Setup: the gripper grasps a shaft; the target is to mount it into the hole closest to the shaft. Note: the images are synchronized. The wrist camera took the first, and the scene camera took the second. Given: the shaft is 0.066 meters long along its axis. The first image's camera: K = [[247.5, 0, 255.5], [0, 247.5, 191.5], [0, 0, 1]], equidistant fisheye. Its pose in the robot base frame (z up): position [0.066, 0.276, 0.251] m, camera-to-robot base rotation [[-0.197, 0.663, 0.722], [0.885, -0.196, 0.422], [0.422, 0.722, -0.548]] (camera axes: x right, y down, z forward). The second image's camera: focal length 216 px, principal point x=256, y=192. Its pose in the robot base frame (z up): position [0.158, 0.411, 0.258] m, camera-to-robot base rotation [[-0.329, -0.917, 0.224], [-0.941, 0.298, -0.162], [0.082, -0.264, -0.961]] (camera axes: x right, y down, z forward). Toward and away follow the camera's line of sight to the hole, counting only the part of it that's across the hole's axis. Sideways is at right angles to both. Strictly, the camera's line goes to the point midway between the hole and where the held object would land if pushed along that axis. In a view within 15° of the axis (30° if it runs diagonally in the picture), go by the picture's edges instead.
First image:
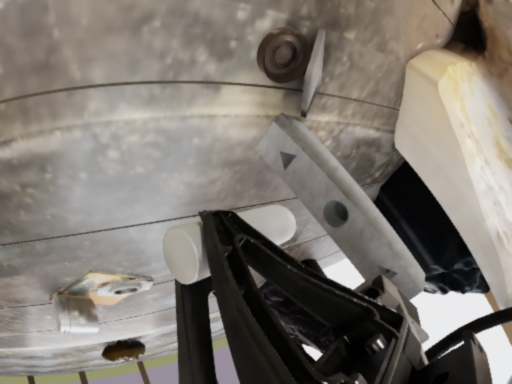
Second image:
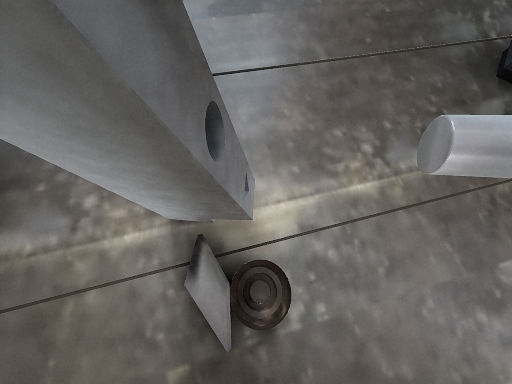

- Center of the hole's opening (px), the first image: x=335, y=213
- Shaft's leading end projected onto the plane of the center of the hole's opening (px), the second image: x=221, y=149
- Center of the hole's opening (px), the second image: x=216, y=133
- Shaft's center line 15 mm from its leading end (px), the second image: x=485, y=148
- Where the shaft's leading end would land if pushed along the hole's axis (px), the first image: x=332, y=205
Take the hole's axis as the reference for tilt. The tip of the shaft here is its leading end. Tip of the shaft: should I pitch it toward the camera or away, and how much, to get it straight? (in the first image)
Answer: Toward, 6°
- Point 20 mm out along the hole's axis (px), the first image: x=325, y=218
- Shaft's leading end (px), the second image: x=431, y=146
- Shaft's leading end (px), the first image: x=279, y=223
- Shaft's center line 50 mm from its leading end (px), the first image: x=214, y=243
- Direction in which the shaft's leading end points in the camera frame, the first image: [0.55, -0.05, 0.83]
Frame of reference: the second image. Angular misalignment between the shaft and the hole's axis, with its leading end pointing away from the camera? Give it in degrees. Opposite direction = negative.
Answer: 5
